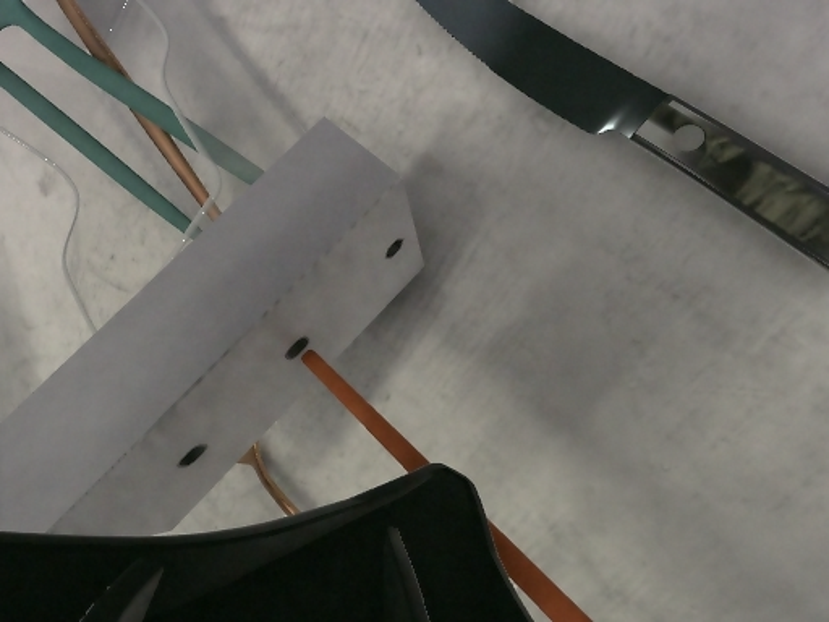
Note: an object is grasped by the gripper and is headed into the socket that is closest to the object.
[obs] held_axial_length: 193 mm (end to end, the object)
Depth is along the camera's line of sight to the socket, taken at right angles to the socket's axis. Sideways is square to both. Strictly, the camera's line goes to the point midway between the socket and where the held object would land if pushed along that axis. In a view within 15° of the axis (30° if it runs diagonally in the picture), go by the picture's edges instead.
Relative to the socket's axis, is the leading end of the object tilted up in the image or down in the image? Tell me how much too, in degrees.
1° up
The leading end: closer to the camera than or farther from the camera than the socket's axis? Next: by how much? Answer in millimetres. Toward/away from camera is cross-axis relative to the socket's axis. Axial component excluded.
2.6 mm farther
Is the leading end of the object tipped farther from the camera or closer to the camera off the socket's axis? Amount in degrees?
1° farther
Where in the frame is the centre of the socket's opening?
[297, 348]
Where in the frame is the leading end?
[306, 354]
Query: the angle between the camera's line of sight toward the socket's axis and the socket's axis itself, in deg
67
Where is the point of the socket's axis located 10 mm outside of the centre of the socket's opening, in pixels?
[320, 371]
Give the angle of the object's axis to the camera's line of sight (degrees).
67
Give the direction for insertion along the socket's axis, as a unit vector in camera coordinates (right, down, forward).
[-0.73, -0.63, 0.28]
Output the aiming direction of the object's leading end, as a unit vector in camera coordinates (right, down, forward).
[-0.72, -0.63, 0.29]
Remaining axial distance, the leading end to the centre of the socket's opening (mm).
2.3 mm
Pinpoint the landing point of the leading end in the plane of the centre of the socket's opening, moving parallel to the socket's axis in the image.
[301, 349]
